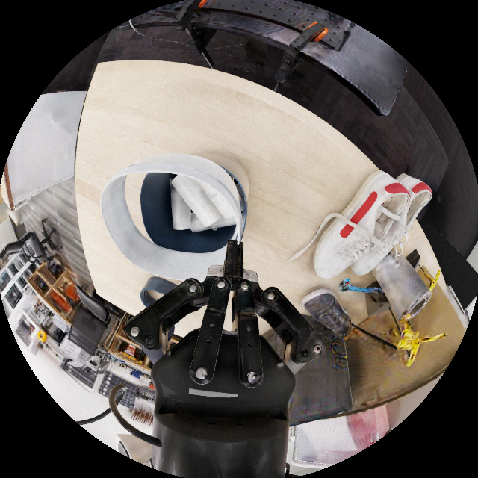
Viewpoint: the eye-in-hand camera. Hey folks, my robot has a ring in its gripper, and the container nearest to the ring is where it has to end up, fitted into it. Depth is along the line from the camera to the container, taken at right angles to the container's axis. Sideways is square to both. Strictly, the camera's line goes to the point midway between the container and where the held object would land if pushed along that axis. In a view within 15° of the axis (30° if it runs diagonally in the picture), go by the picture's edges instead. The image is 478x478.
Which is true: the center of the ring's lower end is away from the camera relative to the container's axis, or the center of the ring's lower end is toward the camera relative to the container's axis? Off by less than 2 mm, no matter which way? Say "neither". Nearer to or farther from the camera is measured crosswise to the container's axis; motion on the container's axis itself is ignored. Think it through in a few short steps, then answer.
Leading end at (177, 212), container at (188, 216)
Gap along the axis ≈ 18.7 mm
Pushed straight in, it lands at (184, 205)
Its miss has a component of 5.4 px toward the camera
Scale that way ≈ 0.74 px/mm
Offset = 5.4 / 0.74 = 7.3 mm
Final answer: toward

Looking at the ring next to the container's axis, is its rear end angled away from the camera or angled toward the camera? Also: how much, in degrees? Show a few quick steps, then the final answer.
Leading end at (177, 212)
30 mm back along its center line: (168, 232)
If it were straight, that would be at (165, 226)
The difference has a component of 2.8 px away from the camera
At about 0.83 px/mm, that's 2.8 / 0.83 = 3.4 mm
Its rear end leans asin(3.4 / 30) = 7° that way, so its leading end points toward the camera
Final answer: away, 7 degrees

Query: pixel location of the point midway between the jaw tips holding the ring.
(234, 247)

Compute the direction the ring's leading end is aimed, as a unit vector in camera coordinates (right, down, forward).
[0.04, -0.70, 0.71]

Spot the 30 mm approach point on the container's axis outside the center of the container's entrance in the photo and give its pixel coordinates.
(178, 229)
